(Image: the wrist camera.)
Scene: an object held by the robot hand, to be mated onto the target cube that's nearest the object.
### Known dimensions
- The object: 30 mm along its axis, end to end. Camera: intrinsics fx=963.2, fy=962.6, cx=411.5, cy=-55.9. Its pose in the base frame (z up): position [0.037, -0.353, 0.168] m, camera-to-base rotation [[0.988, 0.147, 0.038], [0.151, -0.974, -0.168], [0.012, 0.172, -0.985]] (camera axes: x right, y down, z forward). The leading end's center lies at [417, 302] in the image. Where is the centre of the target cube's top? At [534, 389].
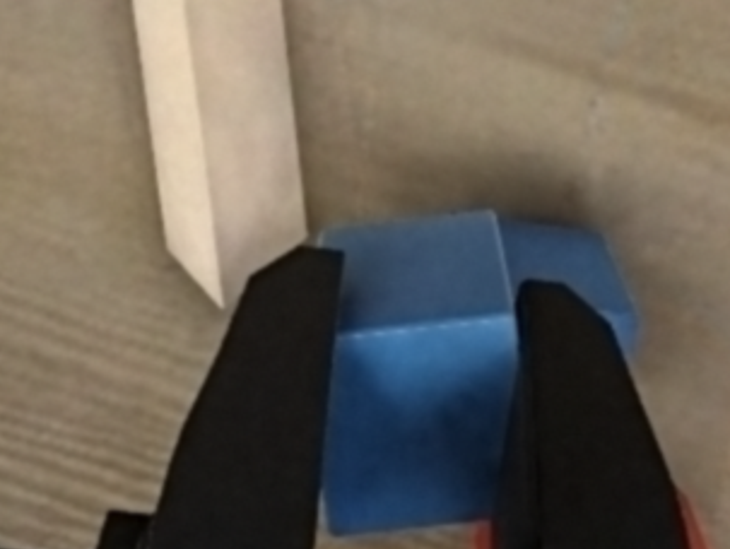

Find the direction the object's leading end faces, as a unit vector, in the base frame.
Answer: [0.01, 0.00, -1.00]

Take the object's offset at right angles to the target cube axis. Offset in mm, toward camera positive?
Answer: 18.0 mm

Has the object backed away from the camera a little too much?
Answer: No

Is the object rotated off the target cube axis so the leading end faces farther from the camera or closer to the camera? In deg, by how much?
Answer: 0°

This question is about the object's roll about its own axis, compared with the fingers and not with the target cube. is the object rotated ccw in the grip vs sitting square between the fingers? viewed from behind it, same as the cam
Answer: yes

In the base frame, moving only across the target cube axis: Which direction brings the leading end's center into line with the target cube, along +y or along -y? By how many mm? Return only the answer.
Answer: -y, 12.6 mm

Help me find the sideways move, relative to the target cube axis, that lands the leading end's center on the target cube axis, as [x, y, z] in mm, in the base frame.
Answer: [20.7, -12.6, 0.0]

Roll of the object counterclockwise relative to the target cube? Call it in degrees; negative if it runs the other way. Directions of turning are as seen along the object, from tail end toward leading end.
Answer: 16

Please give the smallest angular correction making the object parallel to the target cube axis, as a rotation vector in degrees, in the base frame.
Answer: [0, 1, 0]

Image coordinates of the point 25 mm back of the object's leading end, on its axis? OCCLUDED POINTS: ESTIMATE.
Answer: [419, 405]

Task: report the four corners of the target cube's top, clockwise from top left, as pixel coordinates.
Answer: [458, 291], [641, 315], [606, 483], [429, 460]

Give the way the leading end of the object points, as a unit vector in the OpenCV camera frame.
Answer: [0.00, -0.17, 0.99]

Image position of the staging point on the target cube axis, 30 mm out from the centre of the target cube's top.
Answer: [566, 535]

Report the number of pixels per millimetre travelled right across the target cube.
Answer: 6.3

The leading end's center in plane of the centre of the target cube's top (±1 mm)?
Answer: yes

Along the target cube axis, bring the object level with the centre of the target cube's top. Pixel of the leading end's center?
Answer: [417, 299]

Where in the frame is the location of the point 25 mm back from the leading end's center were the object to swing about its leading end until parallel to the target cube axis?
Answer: [421, 406]
